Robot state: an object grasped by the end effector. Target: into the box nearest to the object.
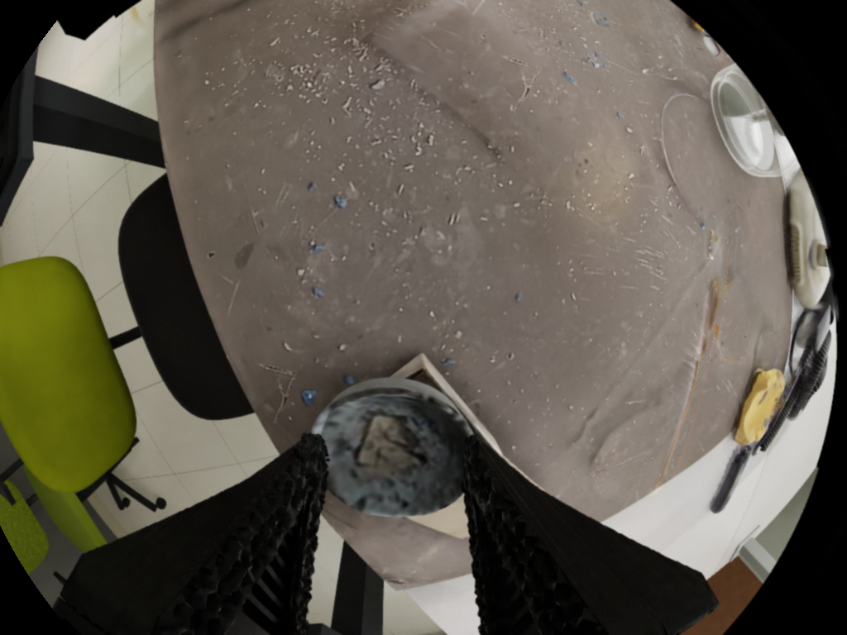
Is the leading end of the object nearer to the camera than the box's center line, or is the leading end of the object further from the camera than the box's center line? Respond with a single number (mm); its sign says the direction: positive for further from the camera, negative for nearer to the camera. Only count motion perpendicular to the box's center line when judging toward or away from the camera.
-14.6
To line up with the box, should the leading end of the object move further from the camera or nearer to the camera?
Further
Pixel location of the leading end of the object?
(393, 441)
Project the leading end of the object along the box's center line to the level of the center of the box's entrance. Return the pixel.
(393, 424)
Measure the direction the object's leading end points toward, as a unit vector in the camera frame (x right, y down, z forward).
[-0.05, -0.20, 0.98]
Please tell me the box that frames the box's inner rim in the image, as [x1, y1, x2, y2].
[322, 371, 502, 516]
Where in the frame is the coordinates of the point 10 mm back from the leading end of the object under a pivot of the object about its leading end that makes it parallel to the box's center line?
(392, 459)
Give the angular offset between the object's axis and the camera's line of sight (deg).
33
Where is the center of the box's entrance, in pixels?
(414, 455)
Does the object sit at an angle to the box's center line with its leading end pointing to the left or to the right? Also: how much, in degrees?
0°
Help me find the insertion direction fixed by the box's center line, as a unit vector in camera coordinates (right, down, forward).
[-0.06, -0.22, 0.97]
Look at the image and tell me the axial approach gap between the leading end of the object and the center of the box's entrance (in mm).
11.2
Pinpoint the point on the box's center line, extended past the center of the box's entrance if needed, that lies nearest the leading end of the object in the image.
(415, 473)
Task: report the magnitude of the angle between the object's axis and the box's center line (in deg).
1
